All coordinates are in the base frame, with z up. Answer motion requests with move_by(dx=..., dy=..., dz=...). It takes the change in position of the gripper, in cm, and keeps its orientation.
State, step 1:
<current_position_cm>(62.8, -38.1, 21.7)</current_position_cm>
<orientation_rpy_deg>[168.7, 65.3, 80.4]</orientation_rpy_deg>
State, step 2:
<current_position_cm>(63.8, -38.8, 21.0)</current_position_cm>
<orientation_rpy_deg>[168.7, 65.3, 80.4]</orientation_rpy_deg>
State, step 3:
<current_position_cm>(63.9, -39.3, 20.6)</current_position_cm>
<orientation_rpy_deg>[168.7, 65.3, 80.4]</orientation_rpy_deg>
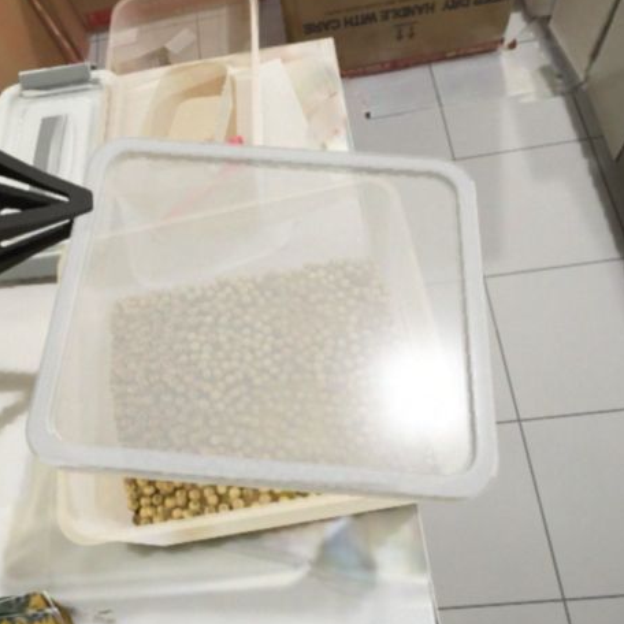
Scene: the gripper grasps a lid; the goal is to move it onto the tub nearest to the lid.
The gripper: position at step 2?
(63.8, -38.8, 21.0)
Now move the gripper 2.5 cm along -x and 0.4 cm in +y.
move_by(dx=-2.5, dy=0.4, dz=0.0)
